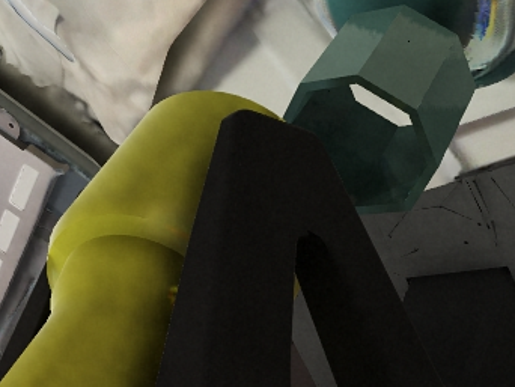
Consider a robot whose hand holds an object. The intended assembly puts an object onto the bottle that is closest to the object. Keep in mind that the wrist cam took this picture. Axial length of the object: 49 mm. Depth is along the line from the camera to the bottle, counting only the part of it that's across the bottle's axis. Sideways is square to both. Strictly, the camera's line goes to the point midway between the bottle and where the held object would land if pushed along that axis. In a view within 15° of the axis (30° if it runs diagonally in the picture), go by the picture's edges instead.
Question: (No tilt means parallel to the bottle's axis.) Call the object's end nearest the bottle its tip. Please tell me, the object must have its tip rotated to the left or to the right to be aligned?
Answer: To the right.
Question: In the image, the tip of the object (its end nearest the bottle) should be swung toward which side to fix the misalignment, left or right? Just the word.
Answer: right
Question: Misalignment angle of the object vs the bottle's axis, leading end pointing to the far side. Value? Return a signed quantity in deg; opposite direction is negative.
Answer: -0.8
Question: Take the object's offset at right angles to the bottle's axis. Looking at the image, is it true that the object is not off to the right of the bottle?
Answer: Yes
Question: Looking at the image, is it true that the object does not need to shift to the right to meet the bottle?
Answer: No
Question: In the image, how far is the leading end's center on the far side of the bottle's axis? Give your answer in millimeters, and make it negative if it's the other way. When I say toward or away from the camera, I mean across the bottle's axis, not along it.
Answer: +5.6
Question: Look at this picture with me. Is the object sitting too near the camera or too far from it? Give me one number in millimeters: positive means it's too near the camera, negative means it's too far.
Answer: -5.6 mm
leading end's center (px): [235, 176]
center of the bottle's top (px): [355, 147]
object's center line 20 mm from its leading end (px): [167, 277]
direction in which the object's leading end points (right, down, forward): [0.40, -0.42, 0.82]
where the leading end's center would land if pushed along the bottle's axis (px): [273, 126]
